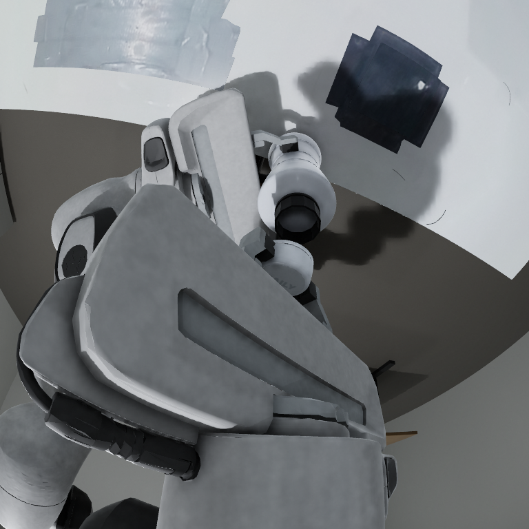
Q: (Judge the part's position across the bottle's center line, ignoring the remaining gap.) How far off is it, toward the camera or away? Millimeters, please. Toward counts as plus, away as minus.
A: -15.2 mm
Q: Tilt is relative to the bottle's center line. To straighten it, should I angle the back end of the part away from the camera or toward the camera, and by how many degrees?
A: Toward the camera, 8 degrees
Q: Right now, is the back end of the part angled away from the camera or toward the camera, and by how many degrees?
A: Away from the camera, 8 degrees
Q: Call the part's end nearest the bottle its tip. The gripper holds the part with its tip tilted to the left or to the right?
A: The tip is tilted to the right.
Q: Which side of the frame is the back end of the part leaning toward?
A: Left
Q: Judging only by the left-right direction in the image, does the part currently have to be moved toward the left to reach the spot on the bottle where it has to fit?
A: No
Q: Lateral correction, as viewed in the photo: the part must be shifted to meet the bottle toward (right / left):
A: Right
